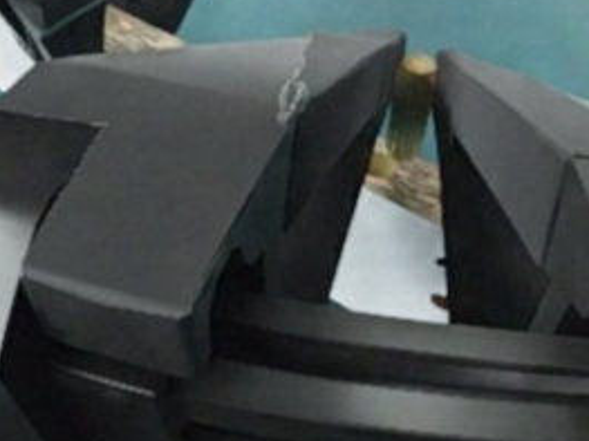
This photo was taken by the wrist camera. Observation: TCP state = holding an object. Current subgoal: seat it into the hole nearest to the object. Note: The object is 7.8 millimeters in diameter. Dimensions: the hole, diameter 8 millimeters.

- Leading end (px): (401, 153)
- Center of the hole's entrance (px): (377, 164)
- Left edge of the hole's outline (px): (359, 160)
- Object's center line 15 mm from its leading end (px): (412, 101)
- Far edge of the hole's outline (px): (380, 151)
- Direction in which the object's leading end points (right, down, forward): [-0.15, 0.68, 0.72]
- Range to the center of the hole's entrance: 13.5 cm
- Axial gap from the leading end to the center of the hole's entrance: 6.9 mm
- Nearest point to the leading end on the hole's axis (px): (381, 143)
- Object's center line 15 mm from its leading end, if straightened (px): (413, 100)
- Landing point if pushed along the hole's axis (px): (396, 174)
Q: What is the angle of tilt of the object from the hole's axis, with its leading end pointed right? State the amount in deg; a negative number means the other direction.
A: 1
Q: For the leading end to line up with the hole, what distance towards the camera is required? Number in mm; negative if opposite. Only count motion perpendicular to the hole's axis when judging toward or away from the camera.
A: -1.7
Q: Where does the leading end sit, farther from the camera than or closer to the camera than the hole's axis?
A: Closer
